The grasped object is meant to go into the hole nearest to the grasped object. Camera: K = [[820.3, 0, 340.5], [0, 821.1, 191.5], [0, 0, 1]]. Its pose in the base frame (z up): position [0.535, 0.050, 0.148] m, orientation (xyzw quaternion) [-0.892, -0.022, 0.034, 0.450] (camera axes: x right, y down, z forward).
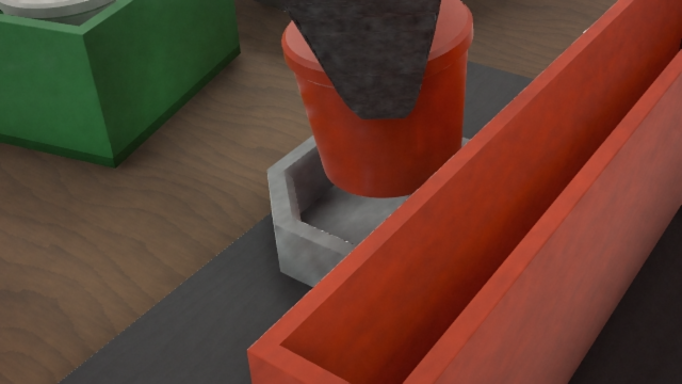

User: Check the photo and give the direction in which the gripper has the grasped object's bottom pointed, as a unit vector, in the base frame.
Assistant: [0.09, 0.01, -1.00]
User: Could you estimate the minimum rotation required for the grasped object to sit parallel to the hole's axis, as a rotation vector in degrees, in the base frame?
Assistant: [-1, 5, 0]
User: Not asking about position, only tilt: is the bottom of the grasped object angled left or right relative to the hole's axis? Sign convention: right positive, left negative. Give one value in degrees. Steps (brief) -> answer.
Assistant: Bottom at [391, 156]
10 mm back along its center line: [387, 120]
If it were straight, that would be at [391, 120]
The difference has a component of 4.2 px left
At about 4.44 px/mm, that's 4.2 / 4.44 = 0.9 mm
Its rear end leans asin(0.9 / 10) = 5° that way, so its bottom points right
Final answer: 5
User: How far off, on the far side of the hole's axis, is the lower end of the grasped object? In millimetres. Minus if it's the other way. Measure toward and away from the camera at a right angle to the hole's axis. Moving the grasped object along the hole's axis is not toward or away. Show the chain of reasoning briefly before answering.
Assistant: Bottom at [391, 156], hole at [384, 180]
Gap along the axis ≈ 6.5 mm
Pushed straight in, it lands at [391, 179]
Its miss has a component of 1.0 px away from the camera
Scale that way ≈ 2.46 px/mm
Offset = 1.0 / 2.46 = 0.4 mm
Final answer: 0.4
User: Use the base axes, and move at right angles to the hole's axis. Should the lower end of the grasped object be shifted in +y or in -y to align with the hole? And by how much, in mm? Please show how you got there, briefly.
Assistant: Move right ≈ -1.7 mm, along [1.00, 0.03, 0.00]
Move away from the camera ≈ -0.4 mm, along [-0.03, 1.00, 0.00]
y: -1.7 × 0.03 + -0.4 × 1.0 = -0.5 mm
Final answer: -y, 0.5 mm
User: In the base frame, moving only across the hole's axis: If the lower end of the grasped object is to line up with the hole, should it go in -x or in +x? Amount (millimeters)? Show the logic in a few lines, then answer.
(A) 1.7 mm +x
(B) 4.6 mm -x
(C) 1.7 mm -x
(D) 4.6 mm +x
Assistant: Move right ≈ -1.7 mm, along [1.00, 0.03, 0.00]
Move away from the camera ≈ -0.4 mm, along [-0.03, 1.00, 0.00]
x: -1.7 × 1.0 + -0.4 × -0.03 = -1.7 mm
Final answer: C
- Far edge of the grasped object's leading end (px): [391, 120]
